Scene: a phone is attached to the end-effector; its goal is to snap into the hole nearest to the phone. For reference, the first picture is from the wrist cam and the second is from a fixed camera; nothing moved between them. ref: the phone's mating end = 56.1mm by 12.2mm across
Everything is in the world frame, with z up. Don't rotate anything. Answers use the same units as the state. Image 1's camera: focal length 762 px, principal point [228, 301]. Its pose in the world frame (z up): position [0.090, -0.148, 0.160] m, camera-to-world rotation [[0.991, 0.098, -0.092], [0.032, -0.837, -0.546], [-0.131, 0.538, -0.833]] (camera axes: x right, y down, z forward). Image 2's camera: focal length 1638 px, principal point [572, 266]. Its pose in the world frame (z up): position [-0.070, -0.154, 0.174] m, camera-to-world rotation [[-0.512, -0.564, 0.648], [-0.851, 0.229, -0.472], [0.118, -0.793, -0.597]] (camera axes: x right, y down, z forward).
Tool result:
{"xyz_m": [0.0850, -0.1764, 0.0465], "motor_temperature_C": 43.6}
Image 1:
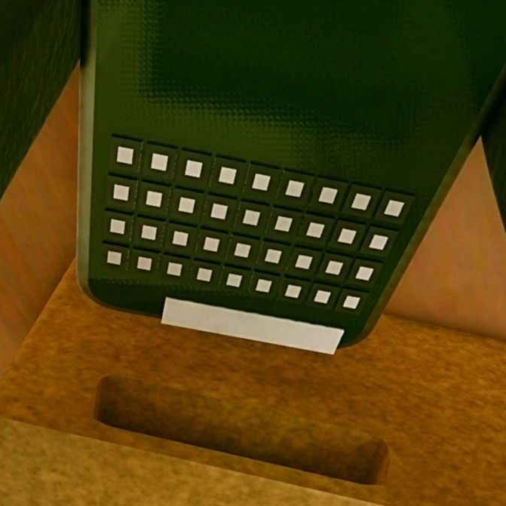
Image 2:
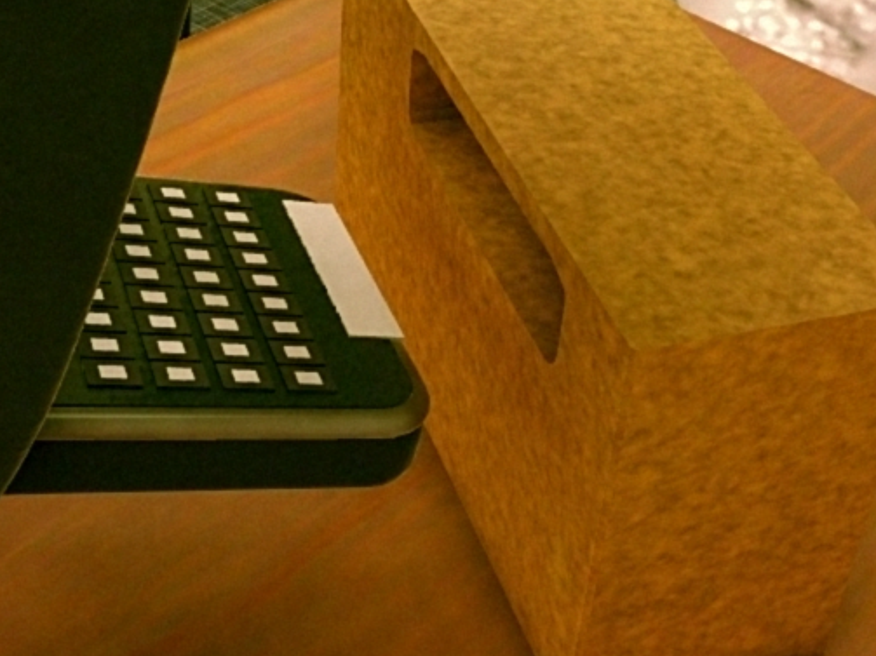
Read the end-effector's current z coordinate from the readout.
0.0465
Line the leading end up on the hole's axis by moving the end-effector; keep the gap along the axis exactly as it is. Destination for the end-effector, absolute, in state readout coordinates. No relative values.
[0.0928, -0.1776, 0.0591]
